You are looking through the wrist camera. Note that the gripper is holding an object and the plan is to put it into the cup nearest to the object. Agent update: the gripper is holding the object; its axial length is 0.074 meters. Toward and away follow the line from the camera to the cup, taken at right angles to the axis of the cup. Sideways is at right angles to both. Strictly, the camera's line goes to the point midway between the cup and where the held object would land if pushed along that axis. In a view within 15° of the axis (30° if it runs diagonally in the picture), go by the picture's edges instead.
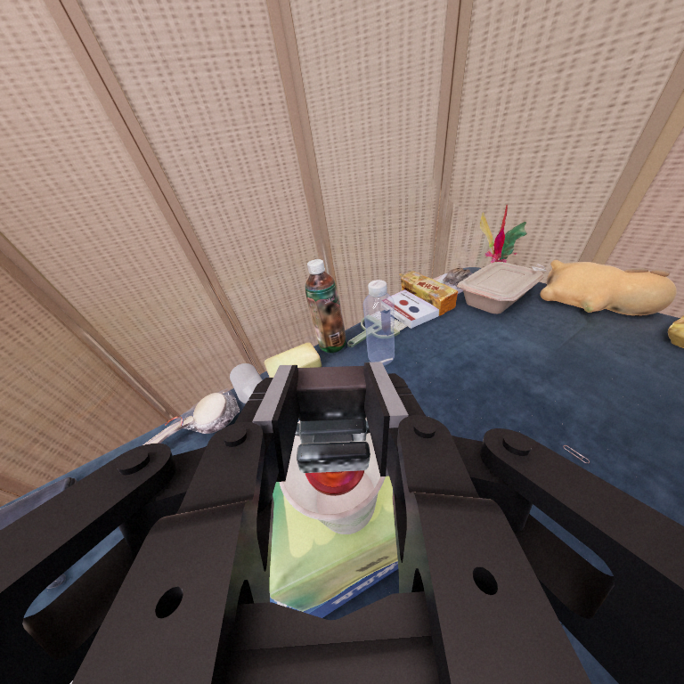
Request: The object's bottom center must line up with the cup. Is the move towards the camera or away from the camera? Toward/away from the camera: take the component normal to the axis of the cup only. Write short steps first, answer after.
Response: Bottom at x=334, y=462, cup at x=332, y=452
Gap along the axis ≈ 9.4 mm
Pushed straight in, it lands at x=337, y=469
Its miss has a component of 16.7 px towards the camera
Scale that way ≈ 1.52 px/mm
Offset = 16.7 / 1.52 = 11.0 mm
Answer: away
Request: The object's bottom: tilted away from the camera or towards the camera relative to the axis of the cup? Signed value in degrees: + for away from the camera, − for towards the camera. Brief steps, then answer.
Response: Bottom at x=334, y=462
50 mm back along its center line: x=332, y=416
If it were straight, that would be at x=317, y=415
The difference has a component of 5.6 px towards the camera
At about 1.78 px/mm, that's 5.6 / 1.78 = 3.1 mm
Its upper end leans asin(3.1 / 50) = 4° that way, so its bottom points away from the camera
Answer: 4
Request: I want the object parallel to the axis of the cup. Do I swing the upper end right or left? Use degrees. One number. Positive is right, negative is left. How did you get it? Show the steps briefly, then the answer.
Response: Bottom at x=334, y=462
50 mm back along its center line: x=332, y=416
If it were straight, that would be at x=317, y=415
The difference has a component of 14.0 px right
At about 2.14 px/mm, that's 14.0 / 2.14 = 6.5 mm
Its upper end leans asin(6.5 / 50) = 7° that way, so its bottom points left
Answer: -7
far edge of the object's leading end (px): x=325, y=435
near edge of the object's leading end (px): x=346, y=494
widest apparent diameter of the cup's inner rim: 109 px
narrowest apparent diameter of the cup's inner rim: 98 px
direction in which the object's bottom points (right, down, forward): [0.00, 0.76, 0.64]
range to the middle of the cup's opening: 17.5 cm
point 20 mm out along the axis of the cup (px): x=326, y=437
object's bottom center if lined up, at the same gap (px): x=329, y=446
